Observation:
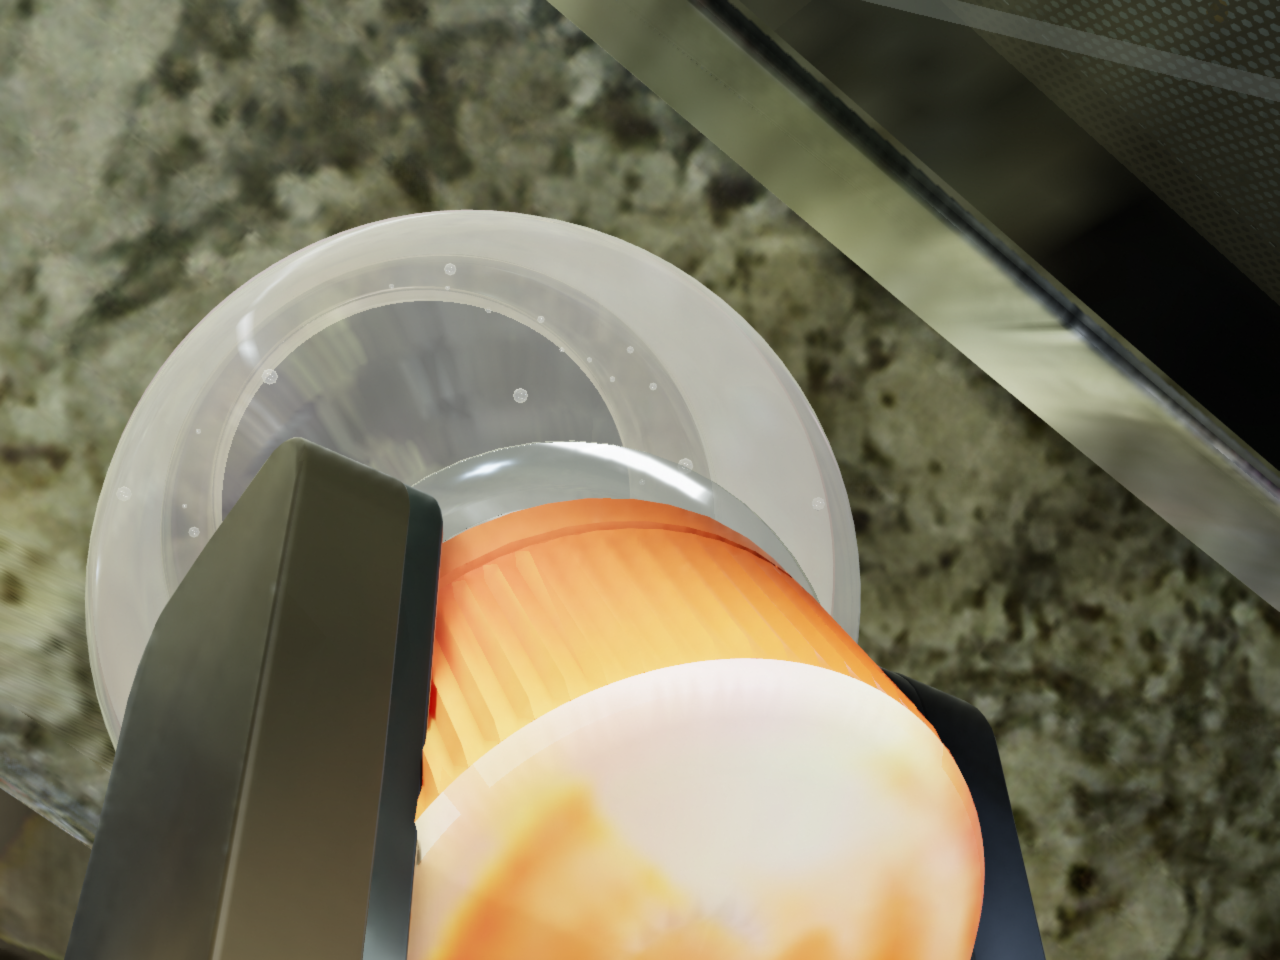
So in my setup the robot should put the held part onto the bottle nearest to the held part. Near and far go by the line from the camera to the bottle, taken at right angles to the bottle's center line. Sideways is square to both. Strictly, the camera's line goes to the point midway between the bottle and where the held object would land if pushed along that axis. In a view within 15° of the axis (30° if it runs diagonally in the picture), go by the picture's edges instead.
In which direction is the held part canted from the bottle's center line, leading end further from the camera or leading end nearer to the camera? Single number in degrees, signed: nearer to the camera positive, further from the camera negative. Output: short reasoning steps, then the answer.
Leading end at [573, 768]
10 mm back along its center line: [636, 884]
If it were straight, that would be at [606, 827]
The difference has a component of 69.0 px further from the camera
At about 21.45 px/mm, that's 69.0 / 21.45 = 3.2 mm
Its back end leans asin(3.2 / 10) = 19° that way, so its leading end points nearer to the camera
Answer: 19
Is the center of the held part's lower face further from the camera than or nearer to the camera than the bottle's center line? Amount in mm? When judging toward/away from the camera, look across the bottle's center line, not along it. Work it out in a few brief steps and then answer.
Leading end at [573, 768], bottle at [568, 731]
Gap along the axis ≈ 8.5 mm
Pushed straight on, it lands at [551, 729]
Its miss has a component of 11.4 px nearer to the camera
Scale that way ≈ 17.14 px/mm
Offset = 11.4 / 17.14 = 0.7 mm
Answer: 0.7 mm nearer
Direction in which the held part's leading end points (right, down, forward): [-0.32, -0.35, 0.88]
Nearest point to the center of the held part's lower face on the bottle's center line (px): [592, 771]
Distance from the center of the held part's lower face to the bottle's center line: 1.0 mm
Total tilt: 19°
